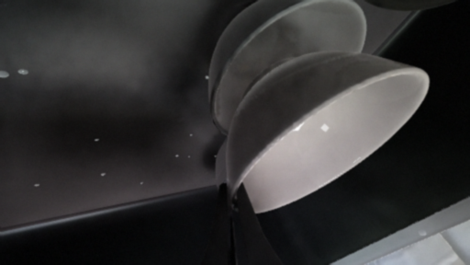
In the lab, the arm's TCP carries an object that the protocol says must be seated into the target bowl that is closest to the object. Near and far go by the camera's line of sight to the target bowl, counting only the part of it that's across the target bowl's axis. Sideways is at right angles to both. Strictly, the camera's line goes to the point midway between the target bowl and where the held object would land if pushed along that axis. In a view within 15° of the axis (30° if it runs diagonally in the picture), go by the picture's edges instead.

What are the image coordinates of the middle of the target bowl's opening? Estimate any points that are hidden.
[290, 84]
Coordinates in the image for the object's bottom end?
[276, 92]
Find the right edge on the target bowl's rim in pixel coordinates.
[363, 27]
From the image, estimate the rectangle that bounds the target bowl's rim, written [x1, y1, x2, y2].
[214, 1, 363, 137]
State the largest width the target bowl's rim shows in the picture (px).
178 px
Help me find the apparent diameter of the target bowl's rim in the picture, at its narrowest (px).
92 px
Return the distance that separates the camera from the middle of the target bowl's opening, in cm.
17.2 cm
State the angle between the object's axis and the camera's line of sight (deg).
57°
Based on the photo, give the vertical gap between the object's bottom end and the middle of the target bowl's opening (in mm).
2.7 mm
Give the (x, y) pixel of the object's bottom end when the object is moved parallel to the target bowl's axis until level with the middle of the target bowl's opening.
[274, 89]
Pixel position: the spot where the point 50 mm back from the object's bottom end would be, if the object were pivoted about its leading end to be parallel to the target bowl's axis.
[323, 154]
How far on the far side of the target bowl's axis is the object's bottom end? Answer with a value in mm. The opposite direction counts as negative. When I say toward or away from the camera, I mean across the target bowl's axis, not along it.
-7.8
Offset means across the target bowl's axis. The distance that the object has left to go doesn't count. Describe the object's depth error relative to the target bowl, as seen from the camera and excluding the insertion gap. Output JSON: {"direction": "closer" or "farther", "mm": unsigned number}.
{"direction": "closer", "mm": 7.8}
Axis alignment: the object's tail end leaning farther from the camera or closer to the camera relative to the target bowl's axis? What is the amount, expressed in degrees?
Closer, 1°
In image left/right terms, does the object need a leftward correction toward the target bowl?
No
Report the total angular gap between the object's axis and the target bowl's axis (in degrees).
2°
